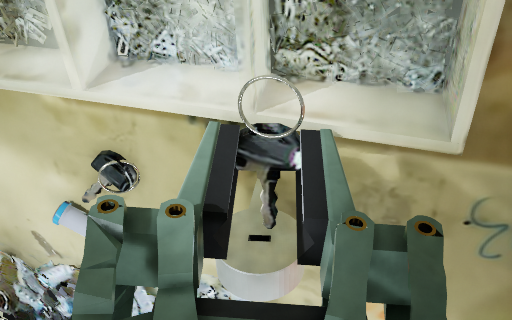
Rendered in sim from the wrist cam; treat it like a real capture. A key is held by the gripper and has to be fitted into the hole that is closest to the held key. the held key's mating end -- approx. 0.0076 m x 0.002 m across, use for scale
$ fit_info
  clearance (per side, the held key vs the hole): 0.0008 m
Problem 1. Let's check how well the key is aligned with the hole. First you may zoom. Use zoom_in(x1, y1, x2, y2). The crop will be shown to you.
zoom_in(220, 170, 320, 270)
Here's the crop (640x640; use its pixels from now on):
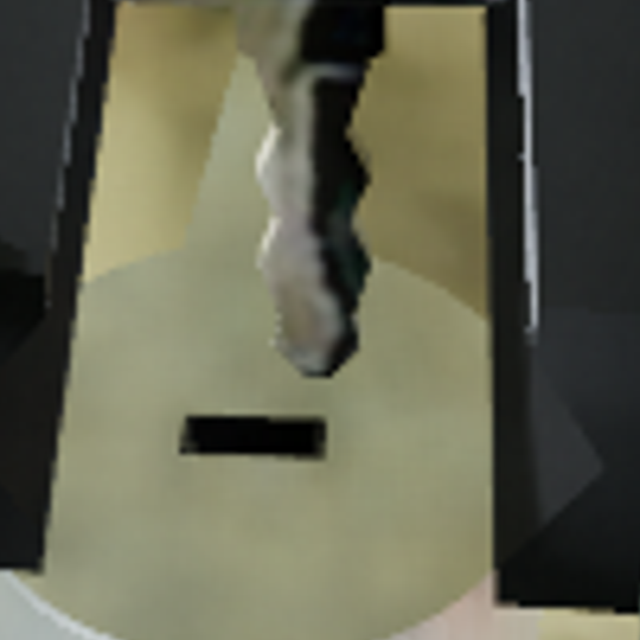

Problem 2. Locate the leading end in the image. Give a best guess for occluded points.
(318, 367)

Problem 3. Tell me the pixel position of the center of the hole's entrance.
(253, 436)

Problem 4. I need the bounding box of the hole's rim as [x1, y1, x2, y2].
[189, 416, 317, 456]

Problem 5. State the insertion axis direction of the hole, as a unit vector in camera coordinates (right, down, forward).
[0.02, 0.80, 0.60]

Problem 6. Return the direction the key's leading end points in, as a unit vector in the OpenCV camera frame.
[0.03, 0.78, 0.62]

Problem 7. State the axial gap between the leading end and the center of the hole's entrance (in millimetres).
9 mm

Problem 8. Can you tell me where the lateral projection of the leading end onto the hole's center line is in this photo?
(251, 343)

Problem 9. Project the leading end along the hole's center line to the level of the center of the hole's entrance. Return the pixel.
(319, 460)

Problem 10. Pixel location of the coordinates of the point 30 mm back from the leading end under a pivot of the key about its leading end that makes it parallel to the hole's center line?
(315, 33)

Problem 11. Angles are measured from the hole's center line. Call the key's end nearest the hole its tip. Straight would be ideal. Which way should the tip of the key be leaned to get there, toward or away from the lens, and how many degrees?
Toward the lens, 1.8°

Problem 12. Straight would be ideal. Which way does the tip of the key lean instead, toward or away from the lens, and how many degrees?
Away from the lens, 1.8°

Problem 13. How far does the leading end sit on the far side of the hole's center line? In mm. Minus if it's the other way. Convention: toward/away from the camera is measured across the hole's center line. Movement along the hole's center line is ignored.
-2

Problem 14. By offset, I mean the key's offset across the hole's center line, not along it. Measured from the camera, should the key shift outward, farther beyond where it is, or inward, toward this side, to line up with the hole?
Outward

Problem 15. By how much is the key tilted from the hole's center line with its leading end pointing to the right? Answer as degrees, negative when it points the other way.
0.5
